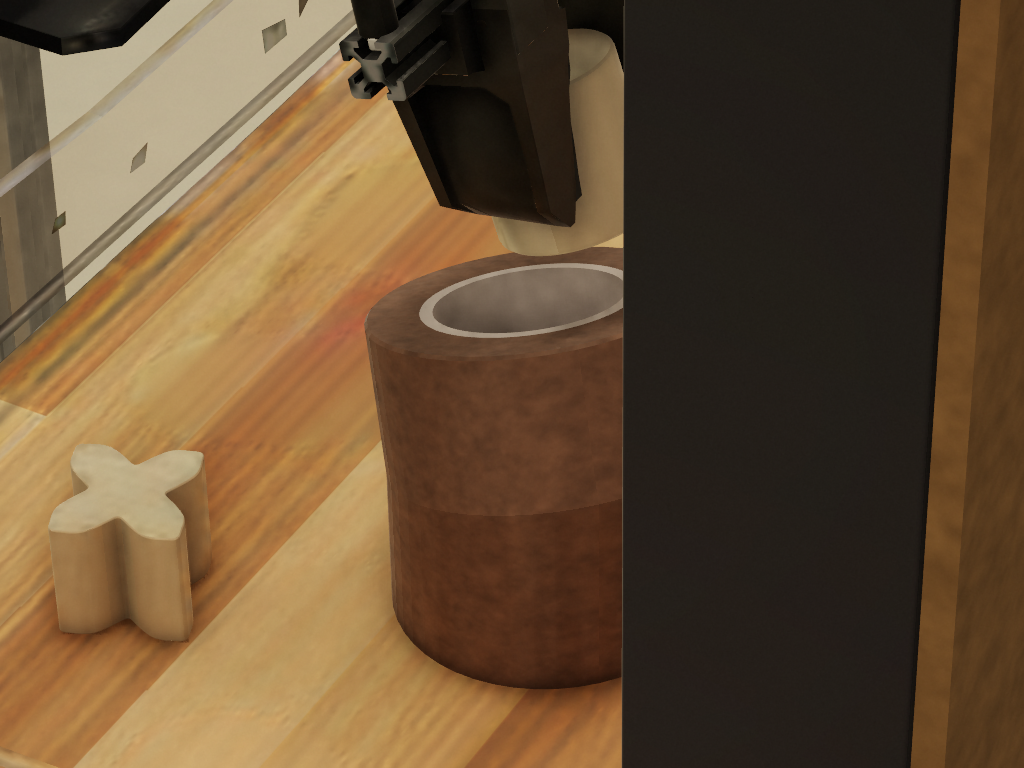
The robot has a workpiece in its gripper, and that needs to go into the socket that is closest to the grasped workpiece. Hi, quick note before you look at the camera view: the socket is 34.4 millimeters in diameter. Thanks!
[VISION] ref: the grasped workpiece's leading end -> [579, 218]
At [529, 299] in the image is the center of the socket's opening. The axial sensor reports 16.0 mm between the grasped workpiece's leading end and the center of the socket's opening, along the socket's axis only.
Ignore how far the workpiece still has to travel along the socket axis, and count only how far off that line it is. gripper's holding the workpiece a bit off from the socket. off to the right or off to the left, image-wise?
to the right
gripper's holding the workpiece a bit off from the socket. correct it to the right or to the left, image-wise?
to the left
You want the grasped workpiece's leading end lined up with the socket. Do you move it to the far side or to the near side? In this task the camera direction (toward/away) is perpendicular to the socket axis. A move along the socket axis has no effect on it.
far side
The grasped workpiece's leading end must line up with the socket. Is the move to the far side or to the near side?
far side
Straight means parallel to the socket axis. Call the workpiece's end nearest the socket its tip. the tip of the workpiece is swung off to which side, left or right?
right
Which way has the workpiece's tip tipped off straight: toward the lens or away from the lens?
Away from the lens, by 6°.
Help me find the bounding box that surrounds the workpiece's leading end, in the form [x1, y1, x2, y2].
[500, 178, 660, 258]
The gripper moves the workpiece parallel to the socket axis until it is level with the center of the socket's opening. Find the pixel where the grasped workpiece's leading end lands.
[591, 305]
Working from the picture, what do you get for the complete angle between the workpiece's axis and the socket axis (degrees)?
11°
